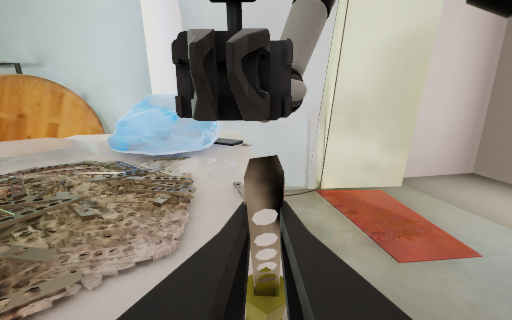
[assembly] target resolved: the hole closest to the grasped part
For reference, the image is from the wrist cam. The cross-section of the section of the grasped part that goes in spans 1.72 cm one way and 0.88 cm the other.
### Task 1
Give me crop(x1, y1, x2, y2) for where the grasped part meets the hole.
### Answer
crop(210, 220, 310, 320)
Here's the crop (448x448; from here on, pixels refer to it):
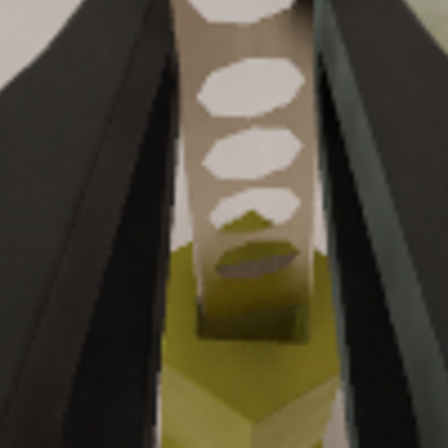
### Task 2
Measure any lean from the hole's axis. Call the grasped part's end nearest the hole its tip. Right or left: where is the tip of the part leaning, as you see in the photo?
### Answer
right
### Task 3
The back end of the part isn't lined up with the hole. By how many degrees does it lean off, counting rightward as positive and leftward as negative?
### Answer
-4.6°
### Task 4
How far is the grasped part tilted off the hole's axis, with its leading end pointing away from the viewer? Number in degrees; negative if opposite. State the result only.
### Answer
-0.2
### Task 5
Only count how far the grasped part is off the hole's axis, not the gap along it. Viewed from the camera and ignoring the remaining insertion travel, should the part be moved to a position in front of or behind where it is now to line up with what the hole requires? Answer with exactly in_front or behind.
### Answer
in_front
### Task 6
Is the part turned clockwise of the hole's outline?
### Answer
No.
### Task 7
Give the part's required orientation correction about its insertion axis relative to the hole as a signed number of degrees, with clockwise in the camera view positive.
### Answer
10.6°
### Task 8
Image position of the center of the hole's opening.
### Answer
(252, 308)
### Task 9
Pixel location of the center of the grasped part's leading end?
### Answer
(253, 286)
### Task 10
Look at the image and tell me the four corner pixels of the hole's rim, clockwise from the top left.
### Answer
(196, 274), (308, 279), (311, 344), (194, 338)
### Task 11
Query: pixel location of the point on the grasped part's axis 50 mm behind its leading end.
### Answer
(244, 110)
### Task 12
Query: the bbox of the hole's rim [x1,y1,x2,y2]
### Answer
[194, 274, 311, 344]
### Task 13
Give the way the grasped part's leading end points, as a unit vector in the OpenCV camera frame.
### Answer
[0.05, 0.78, 0.63]
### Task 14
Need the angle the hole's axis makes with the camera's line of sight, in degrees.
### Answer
21.6°
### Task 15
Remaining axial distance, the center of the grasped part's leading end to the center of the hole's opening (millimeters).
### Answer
3.5 mm
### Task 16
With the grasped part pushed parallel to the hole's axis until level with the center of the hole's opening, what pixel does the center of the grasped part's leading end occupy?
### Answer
(251, 296)
